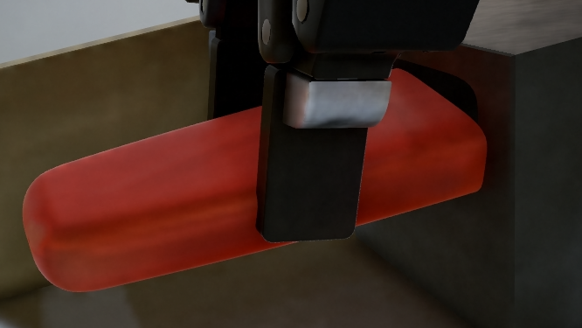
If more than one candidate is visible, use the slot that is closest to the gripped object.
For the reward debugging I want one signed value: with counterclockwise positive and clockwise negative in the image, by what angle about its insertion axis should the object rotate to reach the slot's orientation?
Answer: 12°
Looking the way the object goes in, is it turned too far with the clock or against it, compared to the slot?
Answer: With it
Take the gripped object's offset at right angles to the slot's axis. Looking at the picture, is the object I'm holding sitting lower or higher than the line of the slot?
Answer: lower
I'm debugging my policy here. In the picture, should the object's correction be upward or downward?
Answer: Upward
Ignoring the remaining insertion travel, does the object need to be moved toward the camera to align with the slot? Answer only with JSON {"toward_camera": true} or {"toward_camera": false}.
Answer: {"toward_camera": false}
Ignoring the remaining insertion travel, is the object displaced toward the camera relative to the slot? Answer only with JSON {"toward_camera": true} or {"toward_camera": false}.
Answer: {"toward_camera": true}
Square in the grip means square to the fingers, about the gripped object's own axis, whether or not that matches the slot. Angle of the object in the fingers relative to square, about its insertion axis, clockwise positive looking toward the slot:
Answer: +12°
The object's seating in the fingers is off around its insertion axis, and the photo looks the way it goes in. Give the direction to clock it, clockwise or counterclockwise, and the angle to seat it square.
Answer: counterclockwise, 12°
